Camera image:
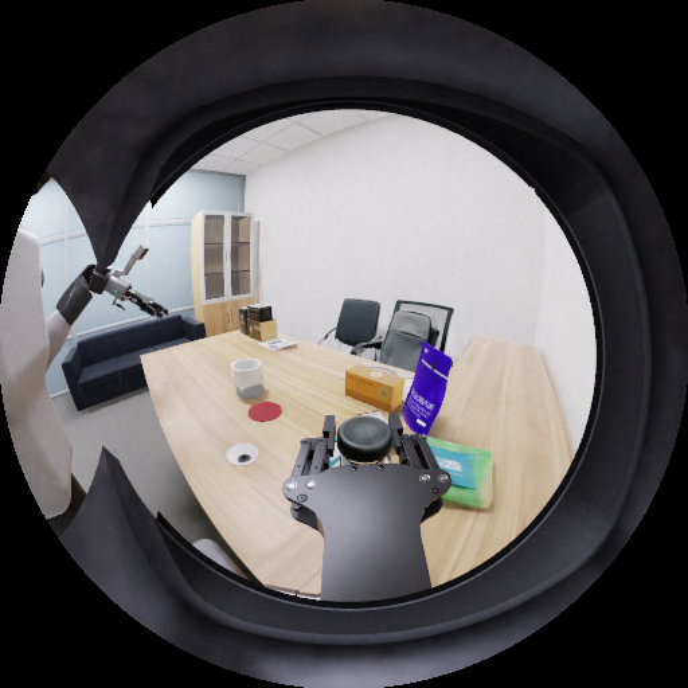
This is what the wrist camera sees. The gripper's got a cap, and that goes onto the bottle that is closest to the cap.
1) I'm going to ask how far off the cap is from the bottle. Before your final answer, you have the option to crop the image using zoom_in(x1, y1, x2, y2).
zoom_in(270, 380, 410, 520)
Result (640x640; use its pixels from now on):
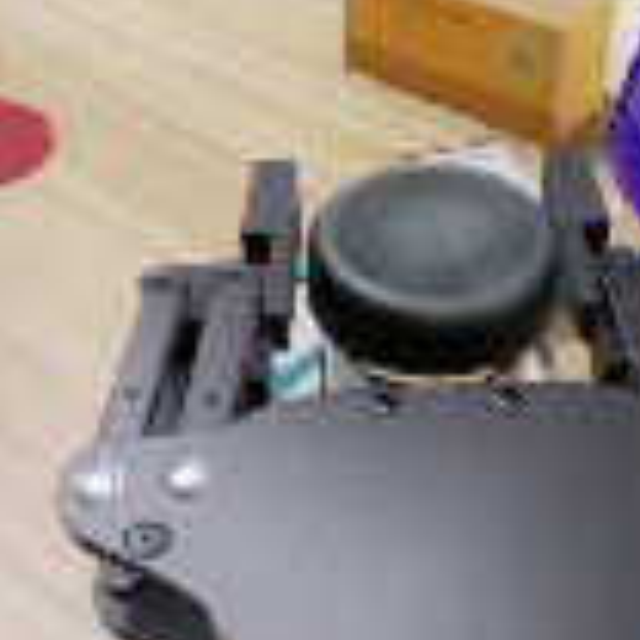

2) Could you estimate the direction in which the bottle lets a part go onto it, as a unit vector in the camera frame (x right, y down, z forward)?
[-0.01, 0.95, 0.31]

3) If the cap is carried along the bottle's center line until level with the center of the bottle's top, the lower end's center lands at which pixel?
[428, 324]

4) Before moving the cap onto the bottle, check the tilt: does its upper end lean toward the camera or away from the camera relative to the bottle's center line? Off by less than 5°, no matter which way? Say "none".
none

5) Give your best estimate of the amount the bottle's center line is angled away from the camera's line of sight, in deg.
47

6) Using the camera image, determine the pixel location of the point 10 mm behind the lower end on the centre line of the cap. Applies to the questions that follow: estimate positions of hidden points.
[435, 243]

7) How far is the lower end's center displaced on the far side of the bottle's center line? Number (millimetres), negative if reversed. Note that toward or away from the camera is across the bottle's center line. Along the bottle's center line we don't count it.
-2

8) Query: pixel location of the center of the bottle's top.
[431, 318]

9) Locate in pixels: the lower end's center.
[431, 288]

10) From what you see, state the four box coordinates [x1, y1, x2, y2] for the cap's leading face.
[304, 209, 558, 380]

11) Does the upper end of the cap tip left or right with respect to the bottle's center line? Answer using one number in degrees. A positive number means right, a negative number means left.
0

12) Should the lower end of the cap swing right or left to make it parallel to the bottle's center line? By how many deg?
0°

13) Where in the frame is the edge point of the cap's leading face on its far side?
[438, 209]
